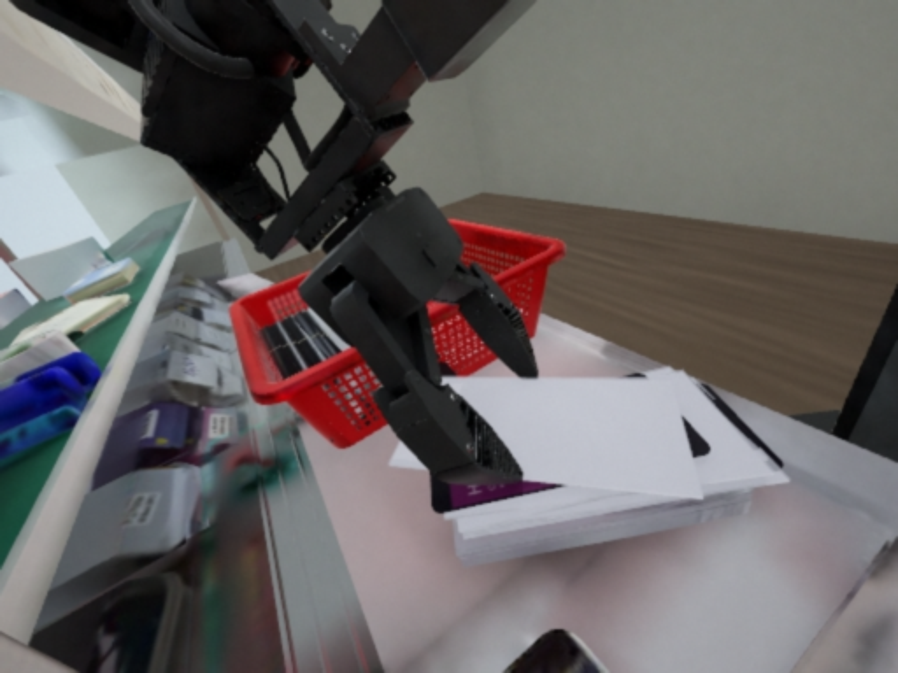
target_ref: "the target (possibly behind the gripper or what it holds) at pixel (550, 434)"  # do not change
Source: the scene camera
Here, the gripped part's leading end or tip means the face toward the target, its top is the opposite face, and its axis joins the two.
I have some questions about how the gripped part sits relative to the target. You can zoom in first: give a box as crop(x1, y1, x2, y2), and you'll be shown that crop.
crop(250, 123, 800, 673)
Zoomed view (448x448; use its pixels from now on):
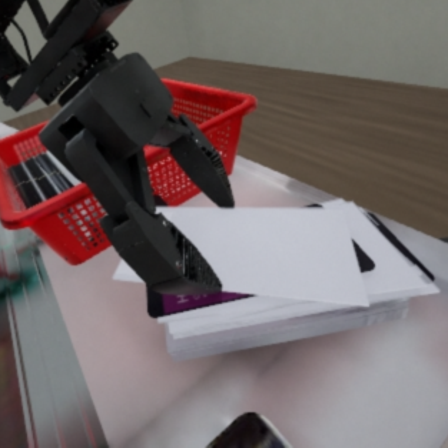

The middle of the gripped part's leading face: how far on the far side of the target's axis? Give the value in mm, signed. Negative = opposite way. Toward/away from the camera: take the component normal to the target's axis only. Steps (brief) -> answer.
Leading end at [228, 244], target at [244, 253]
Gap along the axis ≈ 3.1 mm
Pushed straight on, it lands at [229, 246]
Its miss has a component of 7.9 px to the far side
Scale that way ≈ 0.95 px/mm
Offset = 7.9 / 0.95 = 8.3 mm
Answer: +8.3

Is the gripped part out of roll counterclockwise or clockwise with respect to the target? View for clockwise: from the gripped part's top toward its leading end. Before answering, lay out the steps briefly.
Across its leading end, its midline runs from [132, 239] to [354, 250]
Matched to the target, that would run from [124, 269] to [335, 218]
So it's rolled about 22° clockwise
Answer: clockwise

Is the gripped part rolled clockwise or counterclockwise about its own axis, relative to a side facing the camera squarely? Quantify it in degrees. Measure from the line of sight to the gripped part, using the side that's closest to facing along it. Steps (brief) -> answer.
Across its leading end, its midline runs from [132, 239] to [354, 250]
Square to the camera, that would run from [126, 256] to [344, 229]
So it's rolled about 13° clockwise
Answer: 13° clockwise

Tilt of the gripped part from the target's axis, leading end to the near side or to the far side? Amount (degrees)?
1° to the far side

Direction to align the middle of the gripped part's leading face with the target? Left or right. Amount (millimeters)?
11.2 mm right

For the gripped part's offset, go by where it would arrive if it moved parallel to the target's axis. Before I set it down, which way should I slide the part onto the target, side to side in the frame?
Right
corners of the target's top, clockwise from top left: [143, 243], [319, 202], [380, 268], [147, 319]
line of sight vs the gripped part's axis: 44°
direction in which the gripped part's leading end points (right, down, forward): [0.23, 0.82, 0.52]
